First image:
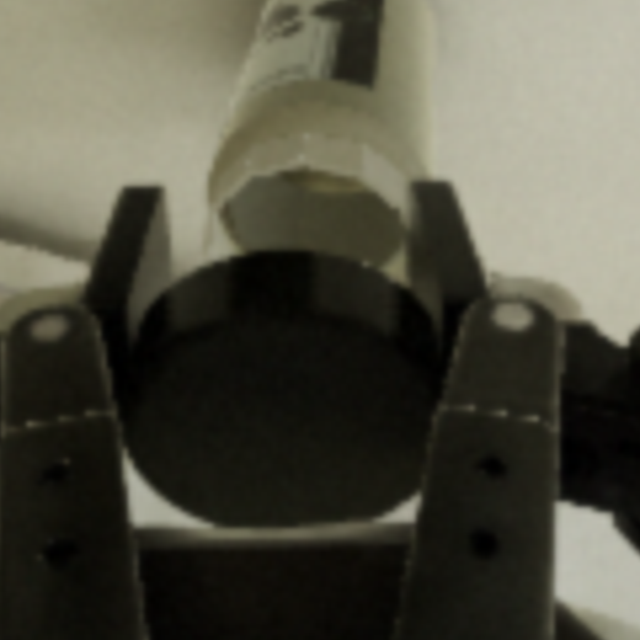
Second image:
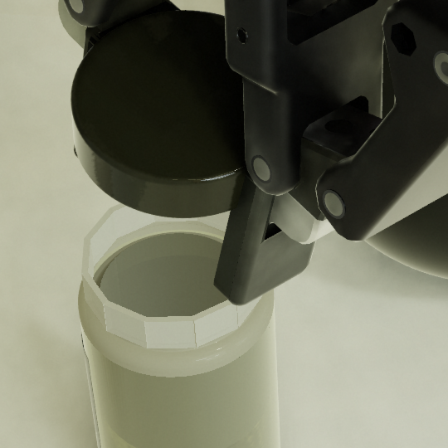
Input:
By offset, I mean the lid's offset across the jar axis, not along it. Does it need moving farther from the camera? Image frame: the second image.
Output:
No.

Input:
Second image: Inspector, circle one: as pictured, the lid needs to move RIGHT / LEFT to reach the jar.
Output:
Left

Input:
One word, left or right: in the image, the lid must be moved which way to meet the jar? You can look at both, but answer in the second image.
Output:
left

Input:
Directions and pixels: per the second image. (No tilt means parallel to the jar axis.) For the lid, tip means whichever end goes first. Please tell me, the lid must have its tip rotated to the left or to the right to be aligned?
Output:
To the right.

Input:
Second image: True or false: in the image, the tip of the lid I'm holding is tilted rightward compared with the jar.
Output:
False

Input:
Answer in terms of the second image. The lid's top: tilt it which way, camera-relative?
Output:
Away from the camera.

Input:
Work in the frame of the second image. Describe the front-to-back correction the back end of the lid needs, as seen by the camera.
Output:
Leaning away from the camera
